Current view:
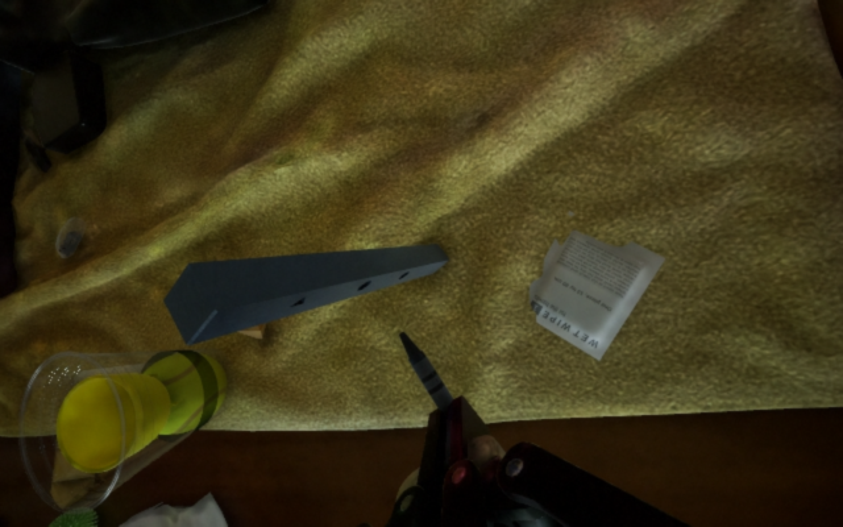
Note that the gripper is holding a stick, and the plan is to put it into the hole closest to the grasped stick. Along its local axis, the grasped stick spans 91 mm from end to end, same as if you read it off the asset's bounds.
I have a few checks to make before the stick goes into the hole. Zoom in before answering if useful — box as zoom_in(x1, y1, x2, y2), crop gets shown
zoom_in(300, 260, 470, 430)
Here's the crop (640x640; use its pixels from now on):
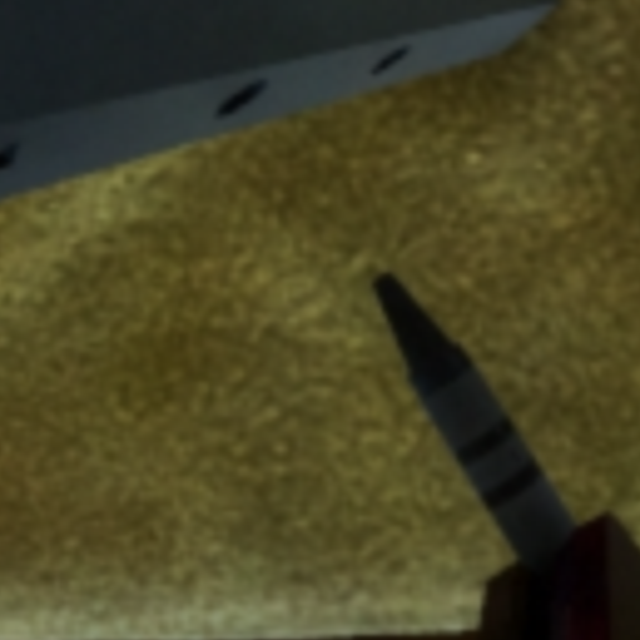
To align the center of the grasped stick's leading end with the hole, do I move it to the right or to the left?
Left
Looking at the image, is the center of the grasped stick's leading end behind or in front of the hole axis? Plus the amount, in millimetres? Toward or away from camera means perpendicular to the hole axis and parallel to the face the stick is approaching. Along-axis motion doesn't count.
Hard to tell from this view: probably between 11.0 mm in front and 1.0 mm behind. A closer look or another angle would help.
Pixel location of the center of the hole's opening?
(241, 98)
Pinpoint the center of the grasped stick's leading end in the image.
(378, 273)
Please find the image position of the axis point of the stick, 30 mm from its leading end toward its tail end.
(517, 494)
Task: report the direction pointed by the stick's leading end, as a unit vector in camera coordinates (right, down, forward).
[-0.55, -0.82, 0.15]
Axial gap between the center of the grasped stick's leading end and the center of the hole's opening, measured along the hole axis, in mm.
27.8 mm
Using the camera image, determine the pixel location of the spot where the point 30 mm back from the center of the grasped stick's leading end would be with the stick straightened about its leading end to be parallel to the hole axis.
(527, 490)
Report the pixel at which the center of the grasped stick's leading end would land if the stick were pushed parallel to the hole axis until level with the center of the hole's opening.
(250, 87)
